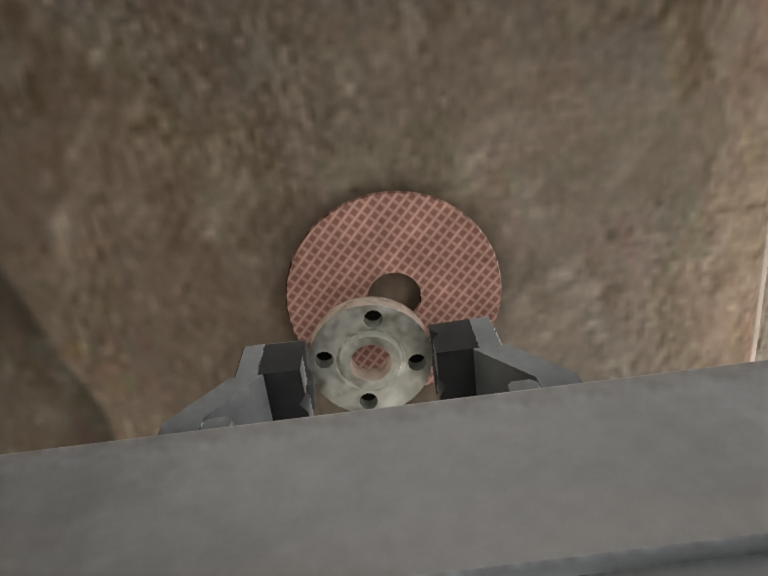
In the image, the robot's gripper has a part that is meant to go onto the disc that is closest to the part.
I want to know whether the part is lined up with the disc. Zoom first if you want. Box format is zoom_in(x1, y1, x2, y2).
zoom_in(150, 126, 600, 576)
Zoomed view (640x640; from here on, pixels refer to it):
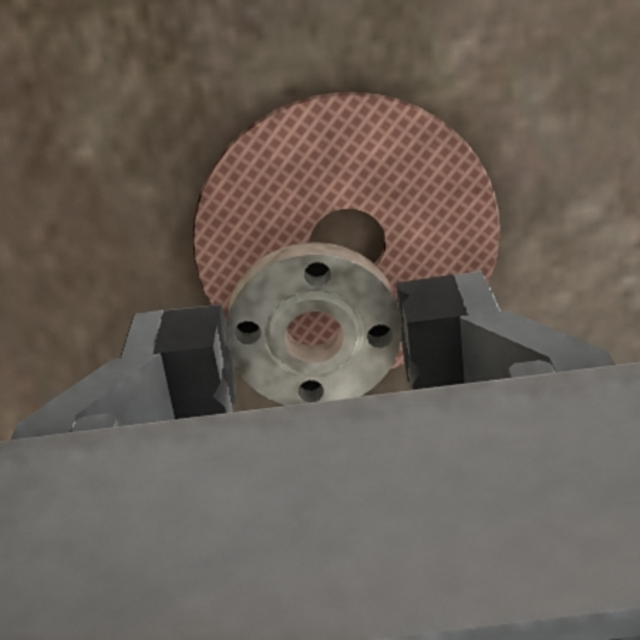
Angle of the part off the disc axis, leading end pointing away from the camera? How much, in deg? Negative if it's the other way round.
0
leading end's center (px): (313, 320)
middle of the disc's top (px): (347, 244)
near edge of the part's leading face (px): (303, 242)
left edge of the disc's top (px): (193, 261)
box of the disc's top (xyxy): [193, 95, 499, 377]
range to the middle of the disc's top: 19.6 cm
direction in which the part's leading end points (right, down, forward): [-0.05, -0.39, 0.92]
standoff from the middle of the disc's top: 32.9 mm
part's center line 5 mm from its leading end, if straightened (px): (314, 334)
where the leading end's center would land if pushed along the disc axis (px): (308, 245)
